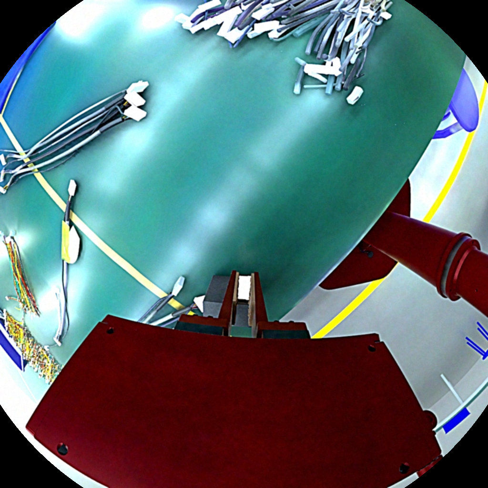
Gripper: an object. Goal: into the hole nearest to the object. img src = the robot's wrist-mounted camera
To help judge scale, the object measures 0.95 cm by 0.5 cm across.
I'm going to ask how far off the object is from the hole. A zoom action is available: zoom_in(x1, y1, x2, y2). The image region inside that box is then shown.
zoom_in(210, 240, 310, 340)
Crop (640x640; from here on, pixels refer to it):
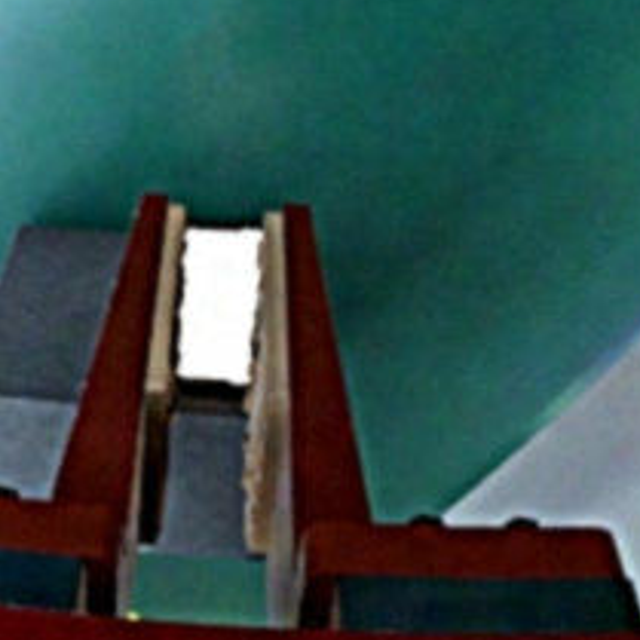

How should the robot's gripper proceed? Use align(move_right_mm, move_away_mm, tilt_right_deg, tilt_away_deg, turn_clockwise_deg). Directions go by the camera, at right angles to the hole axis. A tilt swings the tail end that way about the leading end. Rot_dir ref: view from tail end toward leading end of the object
align(2.1, -2.1, 0, 4, 1)

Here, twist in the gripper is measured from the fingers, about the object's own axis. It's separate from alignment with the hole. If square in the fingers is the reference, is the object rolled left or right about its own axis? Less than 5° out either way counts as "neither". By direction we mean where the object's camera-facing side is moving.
neither

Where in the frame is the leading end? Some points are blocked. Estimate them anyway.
(212, 370)

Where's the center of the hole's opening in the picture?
(227, 384)

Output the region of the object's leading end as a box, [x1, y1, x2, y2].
[175, 356, 248, 383]

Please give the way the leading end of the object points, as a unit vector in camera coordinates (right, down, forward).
[-0.07, 0.93, 0.36]

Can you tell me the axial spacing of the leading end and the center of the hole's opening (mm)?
1

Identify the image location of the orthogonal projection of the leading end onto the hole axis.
(227, 380)

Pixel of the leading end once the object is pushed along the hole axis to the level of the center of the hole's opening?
(211, 374)

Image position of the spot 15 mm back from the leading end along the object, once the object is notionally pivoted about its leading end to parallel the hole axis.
(219, 271)
